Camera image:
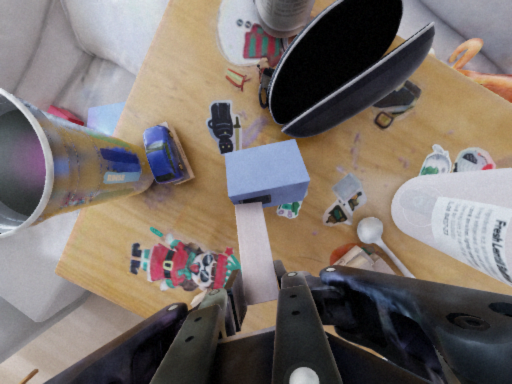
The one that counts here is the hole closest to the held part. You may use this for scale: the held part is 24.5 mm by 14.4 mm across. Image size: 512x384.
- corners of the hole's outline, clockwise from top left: (239, 200), (269, 194), (270, 202), (243, 207)

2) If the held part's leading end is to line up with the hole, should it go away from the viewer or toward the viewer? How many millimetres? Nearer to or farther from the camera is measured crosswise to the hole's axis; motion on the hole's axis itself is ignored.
Can't tell exactly from this view: probably between 5.0 mm toward and 5.0 mm away. A closer look or another angle would help.
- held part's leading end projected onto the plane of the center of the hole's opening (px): (247, 203)
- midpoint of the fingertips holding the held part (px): (260, 278)

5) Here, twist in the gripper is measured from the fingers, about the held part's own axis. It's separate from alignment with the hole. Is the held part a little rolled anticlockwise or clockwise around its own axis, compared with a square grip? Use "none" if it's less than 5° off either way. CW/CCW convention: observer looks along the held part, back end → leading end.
clockwise
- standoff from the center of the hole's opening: 3.2 mm
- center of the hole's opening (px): (255, 201)
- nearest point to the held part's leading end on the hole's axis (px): (256, 204)
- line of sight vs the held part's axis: 67°

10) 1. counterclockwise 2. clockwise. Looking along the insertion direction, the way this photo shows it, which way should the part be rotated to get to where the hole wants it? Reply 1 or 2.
1

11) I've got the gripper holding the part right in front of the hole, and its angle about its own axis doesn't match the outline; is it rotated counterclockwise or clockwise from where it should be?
It's rotated 12° clockwise from where it should be.
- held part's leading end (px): (247, 206)
